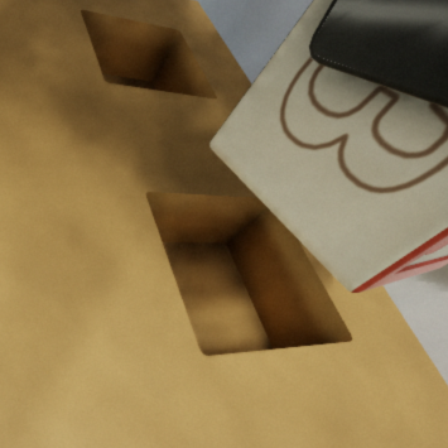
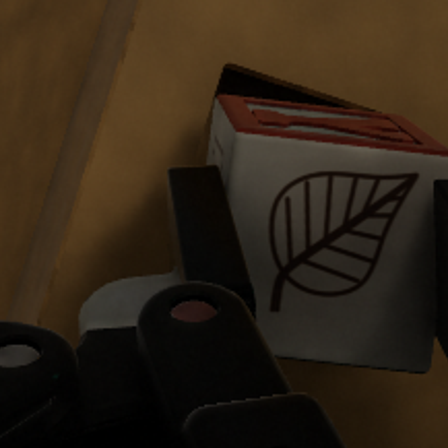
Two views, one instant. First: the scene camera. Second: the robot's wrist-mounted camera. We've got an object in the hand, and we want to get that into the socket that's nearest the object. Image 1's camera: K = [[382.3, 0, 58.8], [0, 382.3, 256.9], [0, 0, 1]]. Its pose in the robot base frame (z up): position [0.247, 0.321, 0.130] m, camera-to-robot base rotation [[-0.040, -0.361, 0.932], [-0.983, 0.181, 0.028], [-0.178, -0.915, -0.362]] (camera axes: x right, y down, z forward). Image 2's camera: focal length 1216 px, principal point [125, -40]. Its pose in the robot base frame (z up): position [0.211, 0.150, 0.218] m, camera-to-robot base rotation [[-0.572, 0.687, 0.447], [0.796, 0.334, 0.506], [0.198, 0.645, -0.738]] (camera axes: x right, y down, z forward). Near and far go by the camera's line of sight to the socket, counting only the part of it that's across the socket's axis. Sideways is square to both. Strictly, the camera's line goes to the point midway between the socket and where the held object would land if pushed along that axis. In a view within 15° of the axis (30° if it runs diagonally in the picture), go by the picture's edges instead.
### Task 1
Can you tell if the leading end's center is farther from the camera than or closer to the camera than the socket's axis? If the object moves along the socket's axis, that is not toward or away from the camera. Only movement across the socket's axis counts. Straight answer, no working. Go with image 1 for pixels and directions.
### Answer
farther
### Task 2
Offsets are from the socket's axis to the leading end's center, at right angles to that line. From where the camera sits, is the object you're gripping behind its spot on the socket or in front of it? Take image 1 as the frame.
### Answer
Behind
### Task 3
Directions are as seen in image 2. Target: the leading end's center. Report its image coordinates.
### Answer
[298, 198]
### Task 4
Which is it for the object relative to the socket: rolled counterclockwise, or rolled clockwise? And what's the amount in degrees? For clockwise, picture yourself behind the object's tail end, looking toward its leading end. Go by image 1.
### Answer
counterclockwise, 12°
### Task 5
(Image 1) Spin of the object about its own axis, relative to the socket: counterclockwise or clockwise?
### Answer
counterclockwise
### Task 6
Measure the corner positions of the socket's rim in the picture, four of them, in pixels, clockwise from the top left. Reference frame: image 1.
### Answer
[143, 191], [274, 198], [355, 341], [202, 356]
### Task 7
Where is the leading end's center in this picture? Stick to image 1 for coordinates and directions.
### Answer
[320, 208]
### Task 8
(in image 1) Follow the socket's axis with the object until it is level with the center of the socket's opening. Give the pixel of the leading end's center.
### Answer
[254, 257]
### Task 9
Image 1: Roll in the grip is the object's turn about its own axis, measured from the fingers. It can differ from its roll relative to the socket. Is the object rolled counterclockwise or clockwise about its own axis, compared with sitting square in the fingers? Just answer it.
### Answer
clockwise
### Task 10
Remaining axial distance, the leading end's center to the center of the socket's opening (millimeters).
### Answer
15.5 mm
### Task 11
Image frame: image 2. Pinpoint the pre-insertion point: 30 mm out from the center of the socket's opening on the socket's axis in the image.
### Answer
[350, 209]
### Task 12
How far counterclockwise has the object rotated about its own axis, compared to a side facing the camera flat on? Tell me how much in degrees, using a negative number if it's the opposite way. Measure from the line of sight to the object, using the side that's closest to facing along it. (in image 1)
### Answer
-17
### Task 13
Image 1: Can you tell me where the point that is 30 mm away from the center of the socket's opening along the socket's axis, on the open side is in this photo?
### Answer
[401, 142]
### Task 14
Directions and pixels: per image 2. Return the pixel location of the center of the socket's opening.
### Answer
[286, 184]
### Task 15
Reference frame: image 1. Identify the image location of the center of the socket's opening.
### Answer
[245, 263]
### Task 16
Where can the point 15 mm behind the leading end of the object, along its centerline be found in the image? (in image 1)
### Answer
[411, 126]
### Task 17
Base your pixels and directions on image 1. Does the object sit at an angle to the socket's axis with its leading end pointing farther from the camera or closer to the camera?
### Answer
closer
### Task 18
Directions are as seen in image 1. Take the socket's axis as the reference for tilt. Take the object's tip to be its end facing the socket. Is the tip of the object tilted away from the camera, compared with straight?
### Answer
No
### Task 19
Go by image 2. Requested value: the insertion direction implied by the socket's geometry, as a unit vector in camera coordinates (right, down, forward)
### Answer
[-0.18, 0.06, 0.98]
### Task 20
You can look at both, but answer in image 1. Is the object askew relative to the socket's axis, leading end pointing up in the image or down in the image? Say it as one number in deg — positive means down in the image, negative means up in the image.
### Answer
5
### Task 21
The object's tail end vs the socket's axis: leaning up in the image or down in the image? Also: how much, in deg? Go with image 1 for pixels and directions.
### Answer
up, 5°
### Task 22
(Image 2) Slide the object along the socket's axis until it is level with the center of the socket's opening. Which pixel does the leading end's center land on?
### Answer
[269, 186]
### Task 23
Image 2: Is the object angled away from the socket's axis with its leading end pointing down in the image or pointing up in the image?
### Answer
up
